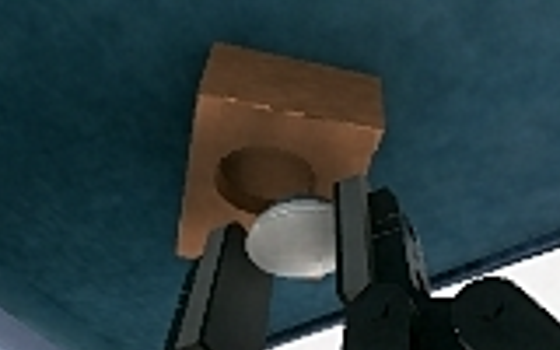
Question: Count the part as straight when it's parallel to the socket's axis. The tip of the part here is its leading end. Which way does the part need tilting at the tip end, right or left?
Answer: Right
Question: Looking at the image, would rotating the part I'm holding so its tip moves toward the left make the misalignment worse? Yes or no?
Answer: Yes
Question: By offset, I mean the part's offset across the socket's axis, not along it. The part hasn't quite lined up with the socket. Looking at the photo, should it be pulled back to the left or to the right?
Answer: It should be pulled back to the left.
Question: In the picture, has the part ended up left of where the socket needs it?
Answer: No
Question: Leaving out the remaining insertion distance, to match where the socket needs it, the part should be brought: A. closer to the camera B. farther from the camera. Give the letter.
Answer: B
